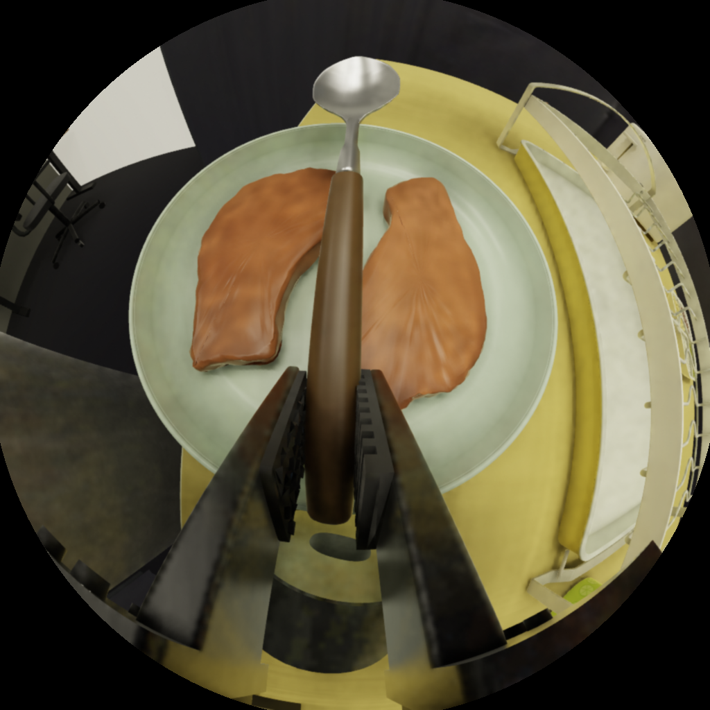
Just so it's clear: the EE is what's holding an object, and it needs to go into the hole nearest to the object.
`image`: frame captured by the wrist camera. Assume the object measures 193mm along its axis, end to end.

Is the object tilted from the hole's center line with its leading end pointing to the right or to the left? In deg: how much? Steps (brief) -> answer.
Leading end at [329, 518]
50 mm back along its center line: [335, 345]
If it were straight, that would be at [368, 355]
The difference has a component of 30.1 px to the left
At about 3.67 px/mm, that's 30.1 / 3.67 = 8.2 mm
Its tail end leans asin(8.2 / 50) = 9° that way, so its leading end points to the right
Answer: right, 9 degrees
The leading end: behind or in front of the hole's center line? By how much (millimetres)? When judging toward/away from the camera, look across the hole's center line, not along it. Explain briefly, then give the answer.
Leading end at [329, 518], hole at [340, 546]
Gap along the axis ≈ 8.1 mm
Pushed straight in, it lands at [324, 540]
Its miss has a component of 1.3 px away from the viewer
Scale that way ≈ 1.51 px/mm
Offset = 1.3 / 1.51 = 0.9 mm
Answer: behind, 0.9 mm
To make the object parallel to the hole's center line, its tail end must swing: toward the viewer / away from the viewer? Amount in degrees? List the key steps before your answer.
If it were straight, the object would be seen about 66° from end-on
It's seen about 53° from end-on
Its tail end leans 66 - 53 = 13° toward the viewer, so its leading end points away from the viewer
Answer: away, 13 degrees
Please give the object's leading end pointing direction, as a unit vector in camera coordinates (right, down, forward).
[-0.05, 1.00, -0.02]
